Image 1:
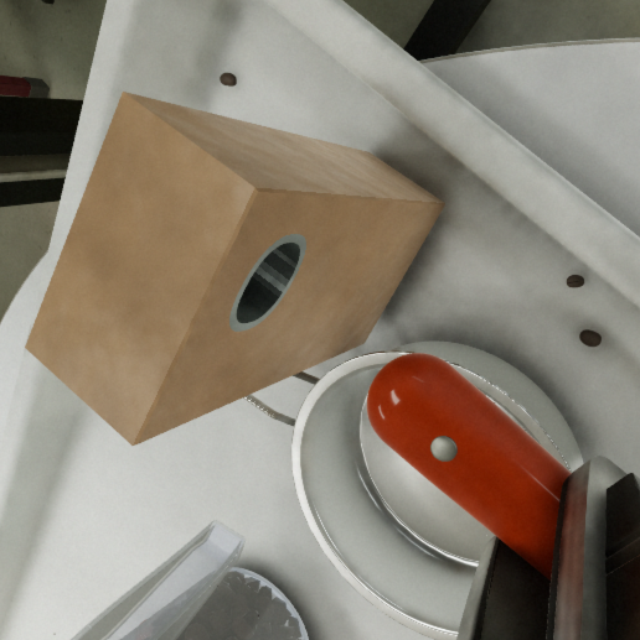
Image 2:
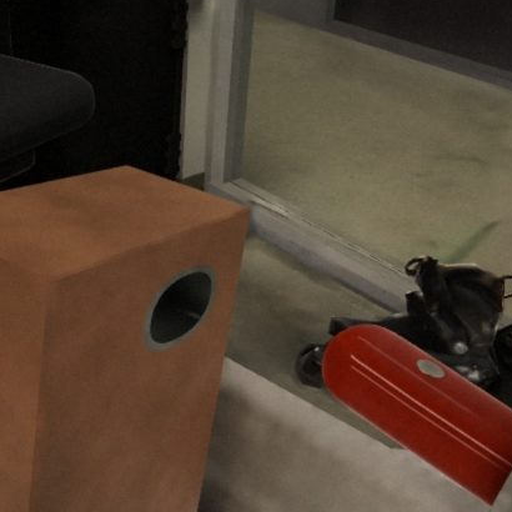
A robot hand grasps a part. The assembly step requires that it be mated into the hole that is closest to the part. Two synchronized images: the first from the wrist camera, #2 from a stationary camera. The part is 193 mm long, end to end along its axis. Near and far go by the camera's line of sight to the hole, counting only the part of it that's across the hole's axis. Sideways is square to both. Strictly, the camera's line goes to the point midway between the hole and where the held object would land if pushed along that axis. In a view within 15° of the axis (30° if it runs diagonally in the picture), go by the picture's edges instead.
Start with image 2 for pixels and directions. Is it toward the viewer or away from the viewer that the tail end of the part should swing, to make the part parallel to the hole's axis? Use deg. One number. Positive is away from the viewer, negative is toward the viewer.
+3

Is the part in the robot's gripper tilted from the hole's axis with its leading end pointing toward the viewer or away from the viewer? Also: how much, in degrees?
Away, 3°

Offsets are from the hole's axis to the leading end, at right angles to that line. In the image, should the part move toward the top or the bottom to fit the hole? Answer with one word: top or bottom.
bottom

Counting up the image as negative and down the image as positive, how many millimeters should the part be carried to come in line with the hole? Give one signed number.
+4.2 mm
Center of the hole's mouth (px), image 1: (269, 283)
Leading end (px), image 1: (379, 370)
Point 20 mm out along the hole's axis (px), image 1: (346, 343)
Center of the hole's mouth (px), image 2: (182, 307)
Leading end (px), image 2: (333, 343)
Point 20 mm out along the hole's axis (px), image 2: (276, 346)
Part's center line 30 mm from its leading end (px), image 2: (490, 448)
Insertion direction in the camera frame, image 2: [-0.87, -0.31, 0.39]
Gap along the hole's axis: 29.3 mm
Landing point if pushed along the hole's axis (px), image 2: (190, 285)
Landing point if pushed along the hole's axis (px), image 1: (259, 278)

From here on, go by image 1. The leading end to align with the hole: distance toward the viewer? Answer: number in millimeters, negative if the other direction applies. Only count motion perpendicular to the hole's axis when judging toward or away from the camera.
-4.2

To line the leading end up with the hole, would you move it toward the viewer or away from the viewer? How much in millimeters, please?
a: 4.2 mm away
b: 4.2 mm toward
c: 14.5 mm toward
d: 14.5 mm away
a
